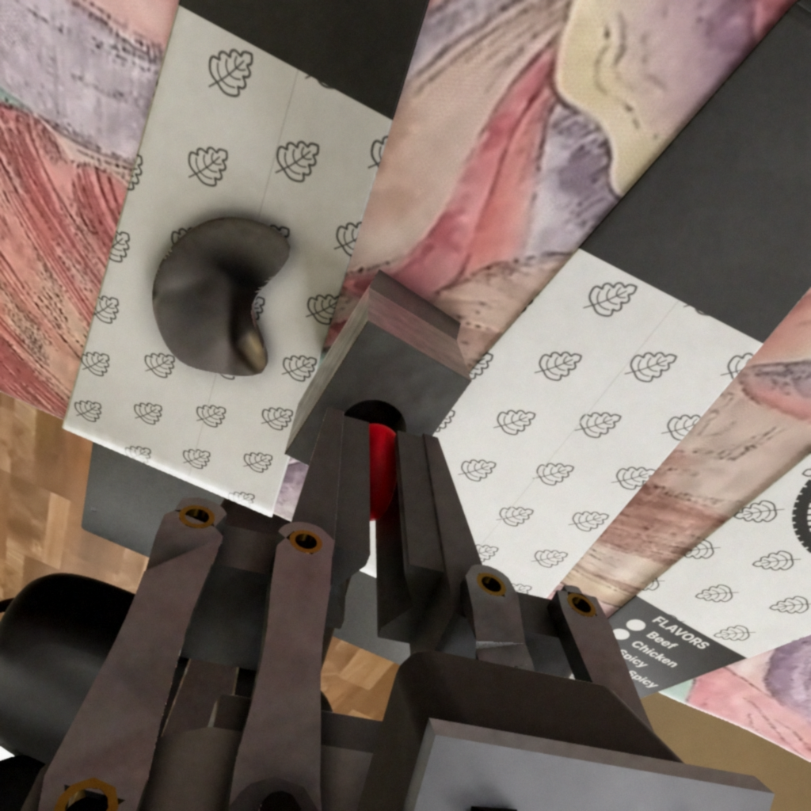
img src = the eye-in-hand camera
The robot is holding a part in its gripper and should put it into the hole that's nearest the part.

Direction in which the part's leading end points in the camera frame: [-0.02, -0.52, 0.85]

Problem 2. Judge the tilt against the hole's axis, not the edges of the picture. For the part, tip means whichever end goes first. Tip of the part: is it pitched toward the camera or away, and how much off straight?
Toward, 7°
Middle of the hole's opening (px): [372, 430]
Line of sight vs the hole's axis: 27°
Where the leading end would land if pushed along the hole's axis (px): [374, 428]
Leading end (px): [374, 444]
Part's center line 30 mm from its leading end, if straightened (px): [373, 501]
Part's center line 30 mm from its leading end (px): [371, 511]
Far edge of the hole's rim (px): [372, 459]

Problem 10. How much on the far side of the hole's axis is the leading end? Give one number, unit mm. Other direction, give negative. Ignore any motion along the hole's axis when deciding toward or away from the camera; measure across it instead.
-0.6
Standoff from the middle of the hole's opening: 10.0 mm

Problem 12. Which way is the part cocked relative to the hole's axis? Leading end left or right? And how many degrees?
Right, 1°
